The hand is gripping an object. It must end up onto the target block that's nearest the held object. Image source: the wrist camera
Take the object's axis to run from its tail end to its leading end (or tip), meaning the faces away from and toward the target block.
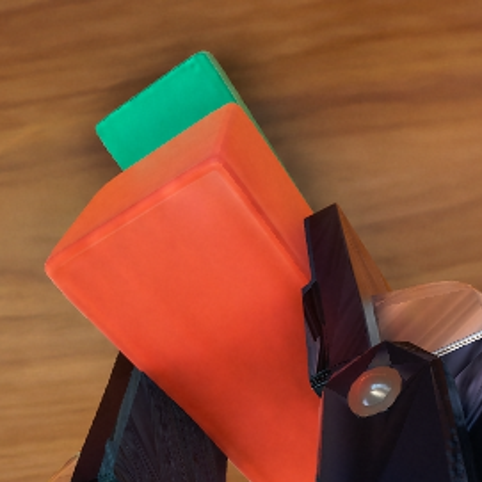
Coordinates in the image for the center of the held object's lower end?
(264,272)

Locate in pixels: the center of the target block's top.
(265,266)

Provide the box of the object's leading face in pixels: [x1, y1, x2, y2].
[99, 94, 403, 402]

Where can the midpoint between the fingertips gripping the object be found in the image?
(264,299)

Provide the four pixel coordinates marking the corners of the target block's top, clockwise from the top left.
(87,127), (201,46), (418,385), (315,436)

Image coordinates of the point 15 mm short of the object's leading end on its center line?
(262,318)

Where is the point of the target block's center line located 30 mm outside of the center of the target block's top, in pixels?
(257,329)

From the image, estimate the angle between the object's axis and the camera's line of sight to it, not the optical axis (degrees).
31

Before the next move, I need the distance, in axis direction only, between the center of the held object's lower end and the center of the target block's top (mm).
18

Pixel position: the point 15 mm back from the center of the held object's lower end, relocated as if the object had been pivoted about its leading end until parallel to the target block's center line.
(259,306)

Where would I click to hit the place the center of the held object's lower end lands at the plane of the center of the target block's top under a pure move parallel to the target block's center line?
(268,242)

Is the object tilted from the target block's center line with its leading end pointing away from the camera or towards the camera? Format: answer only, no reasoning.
Towards

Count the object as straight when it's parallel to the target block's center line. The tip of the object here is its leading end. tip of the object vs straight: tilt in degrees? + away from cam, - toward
-9°

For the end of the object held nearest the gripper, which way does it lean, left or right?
right

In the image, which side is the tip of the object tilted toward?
Left

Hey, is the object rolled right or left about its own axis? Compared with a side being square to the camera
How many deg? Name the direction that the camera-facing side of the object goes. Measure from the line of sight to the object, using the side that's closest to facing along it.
36° left

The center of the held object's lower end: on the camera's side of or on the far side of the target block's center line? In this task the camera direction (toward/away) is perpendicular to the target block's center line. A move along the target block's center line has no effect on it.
Camera's side

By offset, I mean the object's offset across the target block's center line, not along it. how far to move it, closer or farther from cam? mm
farther, 6 mm
